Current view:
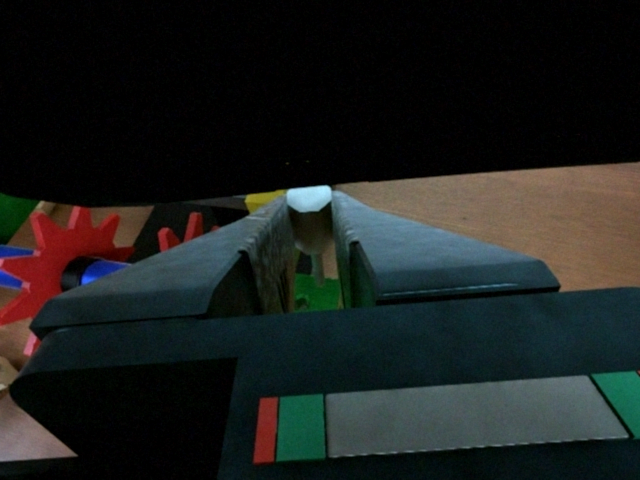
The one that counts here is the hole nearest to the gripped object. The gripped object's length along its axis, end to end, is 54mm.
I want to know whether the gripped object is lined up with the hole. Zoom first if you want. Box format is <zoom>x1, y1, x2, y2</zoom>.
<zoom>260, 230, 360, 330</zoom>
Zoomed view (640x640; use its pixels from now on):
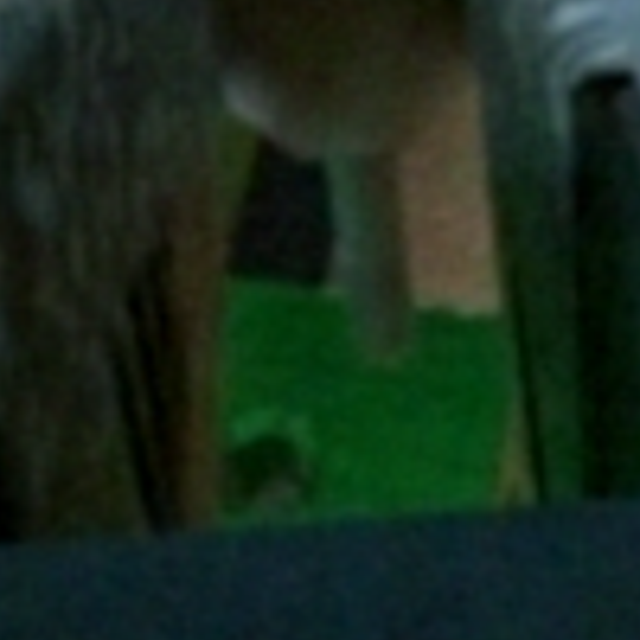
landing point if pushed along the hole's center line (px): (394, 386)
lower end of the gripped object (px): (388, 358)

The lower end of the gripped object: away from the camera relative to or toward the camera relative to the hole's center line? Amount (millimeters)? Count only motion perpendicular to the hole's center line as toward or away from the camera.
away, 3 mm
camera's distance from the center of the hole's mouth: 15.6 cm
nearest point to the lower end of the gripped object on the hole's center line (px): (255, 439)

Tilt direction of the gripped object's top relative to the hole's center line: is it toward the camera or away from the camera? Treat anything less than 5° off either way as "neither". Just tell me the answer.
away

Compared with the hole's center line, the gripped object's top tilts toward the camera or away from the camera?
away
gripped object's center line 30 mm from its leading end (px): (352, 82)
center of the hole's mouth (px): (264, 465)
